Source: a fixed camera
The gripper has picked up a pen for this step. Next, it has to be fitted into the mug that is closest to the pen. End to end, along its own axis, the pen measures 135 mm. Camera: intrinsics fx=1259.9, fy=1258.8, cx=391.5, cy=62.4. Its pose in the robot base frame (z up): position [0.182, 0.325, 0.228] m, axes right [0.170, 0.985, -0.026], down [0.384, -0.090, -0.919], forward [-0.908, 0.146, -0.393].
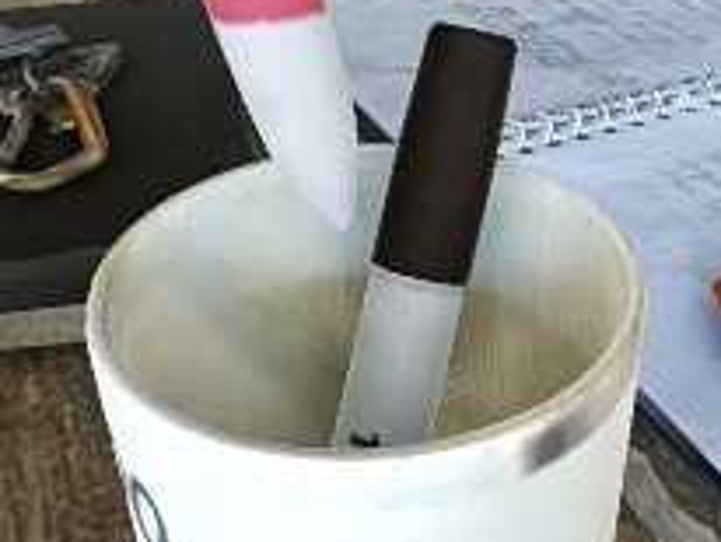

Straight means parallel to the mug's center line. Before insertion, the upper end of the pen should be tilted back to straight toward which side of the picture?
Right
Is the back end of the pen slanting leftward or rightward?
It slants leftward.
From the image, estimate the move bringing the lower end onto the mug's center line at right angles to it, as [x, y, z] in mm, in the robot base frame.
[12.7, 1.4, 0.0]
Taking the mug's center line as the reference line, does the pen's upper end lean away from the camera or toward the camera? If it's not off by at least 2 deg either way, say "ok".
toward
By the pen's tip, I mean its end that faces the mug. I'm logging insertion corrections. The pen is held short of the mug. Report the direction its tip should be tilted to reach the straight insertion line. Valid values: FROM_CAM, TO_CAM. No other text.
TO_CAM
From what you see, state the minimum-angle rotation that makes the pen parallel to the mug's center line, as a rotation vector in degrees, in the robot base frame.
[-14, -11, 0]
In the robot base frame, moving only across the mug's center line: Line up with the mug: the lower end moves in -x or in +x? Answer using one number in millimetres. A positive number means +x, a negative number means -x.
12.7
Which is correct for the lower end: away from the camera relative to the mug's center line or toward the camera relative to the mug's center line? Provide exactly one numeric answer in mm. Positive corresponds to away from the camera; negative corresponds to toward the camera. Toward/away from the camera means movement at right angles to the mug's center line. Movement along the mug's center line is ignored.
12.4
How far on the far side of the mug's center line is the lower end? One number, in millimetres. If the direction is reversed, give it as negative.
12.4
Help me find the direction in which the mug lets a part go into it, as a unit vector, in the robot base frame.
[0.00, 0.00, -1.00]
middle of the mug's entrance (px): [364, 276]
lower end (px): [344, 228]
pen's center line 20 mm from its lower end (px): [311, 136]
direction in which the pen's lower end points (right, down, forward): [0.23, 0.78, 0.58]
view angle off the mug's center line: 57 deg
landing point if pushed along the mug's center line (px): [344, 235]
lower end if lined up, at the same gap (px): [364, 268]
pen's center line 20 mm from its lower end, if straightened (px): [338, 117]
